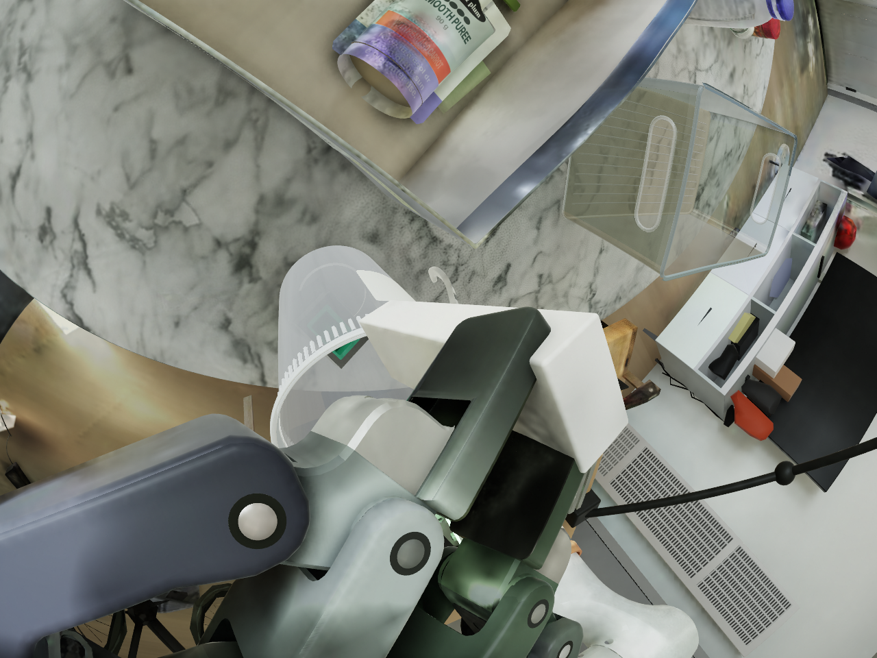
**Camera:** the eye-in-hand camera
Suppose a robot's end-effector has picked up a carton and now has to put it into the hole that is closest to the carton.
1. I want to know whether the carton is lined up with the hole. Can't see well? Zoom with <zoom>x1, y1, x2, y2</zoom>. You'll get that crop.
<zoom>270, 240, 470, 440</zoom>
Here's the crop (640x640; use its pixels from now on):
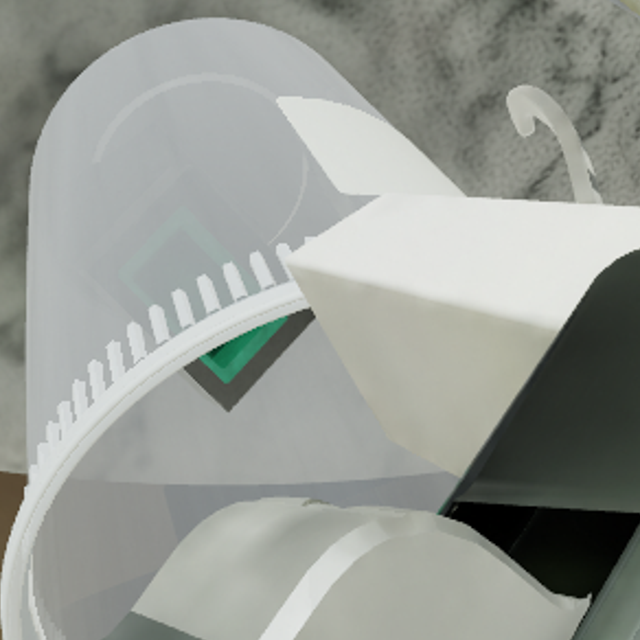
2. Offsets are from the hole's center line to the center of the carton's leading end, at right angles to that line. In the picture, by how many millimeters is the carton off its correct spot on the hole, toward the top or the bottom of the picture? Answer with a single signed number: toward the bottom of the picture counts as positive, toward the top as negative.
-5.1 mm
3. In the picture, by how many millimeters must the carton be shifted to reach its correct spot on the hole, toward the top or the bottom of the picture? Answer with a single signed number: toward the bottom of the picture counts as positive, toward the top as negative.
+5.1 mm
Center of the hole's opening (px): (204,295)
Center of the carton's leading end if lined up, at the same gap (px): (427,358)
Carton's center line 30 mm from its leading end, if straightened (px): (504,343)
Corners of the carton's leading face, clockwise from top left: (280,258), (386,190), (486,372), (388,442)
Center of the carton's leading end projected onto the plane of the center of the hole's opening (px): (178,271)
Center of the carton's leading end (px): (387,317)
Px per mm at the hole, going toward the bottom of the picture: 4.9
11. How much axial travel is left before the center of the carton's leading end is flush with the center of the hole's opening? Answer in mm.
Can't tell exactly when looking along the axis: roughly 103 to 129 mm. A side view would help.
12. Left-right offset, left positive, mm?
5.3 mm
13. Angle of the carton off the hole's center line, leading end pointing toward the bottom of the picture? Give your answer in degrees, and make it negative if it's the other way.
-1
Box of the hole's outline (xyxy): [130, 219, 276, 370]
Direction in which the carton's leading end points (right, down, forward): [-0.47, -0.08, 0.88]
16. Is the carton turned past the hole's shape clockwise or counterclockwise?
clockwise
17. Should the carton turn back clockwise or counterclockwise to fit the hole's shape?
counterclockwise
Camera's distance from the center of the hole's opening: 25.6 cm
